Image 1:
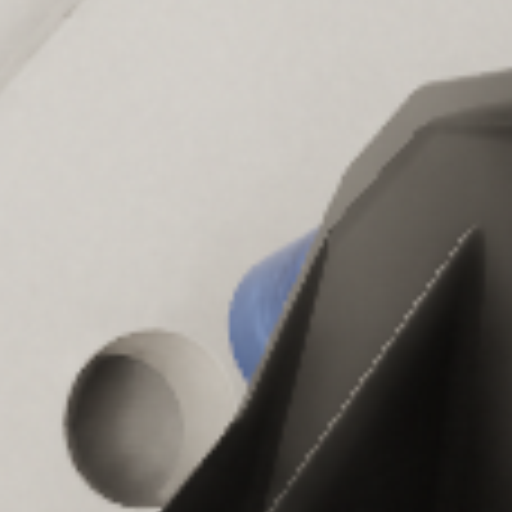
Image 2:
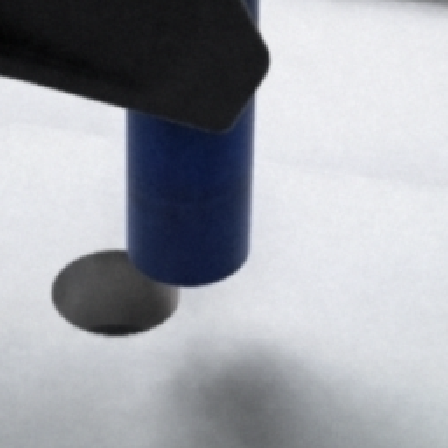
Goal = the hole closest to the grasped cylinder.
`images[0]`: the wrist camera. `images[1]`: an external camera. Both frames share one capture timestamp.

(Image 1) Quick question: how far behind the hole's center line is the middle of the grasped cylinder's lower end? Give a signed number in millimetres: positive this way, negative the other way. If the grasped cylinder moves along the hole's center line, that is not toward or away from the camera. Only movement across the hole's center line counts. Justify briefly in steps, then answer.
Image 1: leading end at (303, 332), hole at (153, 417)
Image 2: leading end at (188, 248), hole at (116, 291)
Let g be the gap along the axis, d the offset away from image 1's camera, and s the offset downward in image 1
s ≈ -2.3 mm
In image 1 it looks 15.0 mm out along the axis: 0.33 g + 0.94 d + 0.02 s = 15.0
In image 2 it looks 5.3 mm out along the axis: 0.74 g - 0.51 d - 0.44 s = 5.3
Solving: g = 13.5 mm, d = 11.3 mm
Final answer: 11.3
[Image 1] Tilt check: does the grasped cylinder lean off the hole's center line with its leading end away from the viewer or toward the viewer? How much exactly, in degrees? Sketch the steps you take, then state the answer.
If it were straight, the grasped cylinder would be seen about 26° from end-on
It's seen about 25° from end-on
Its tail end leans 26 - 25 = 1° toward the viewer, so its leading end points away from the viewer
Final answer: 1 degree away
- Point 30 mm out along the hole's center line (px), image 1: (276, 372)
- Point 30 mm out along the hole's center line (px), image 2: (114, 112)
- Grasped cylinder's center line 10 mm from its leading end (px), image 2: (189, 187)
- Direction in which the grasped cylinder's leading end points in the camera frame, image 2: [-0.02, 0.77, 0.64]
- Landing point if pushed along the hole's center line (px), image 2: (187, 327)
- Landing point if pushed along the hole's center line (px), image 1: (248, 355)
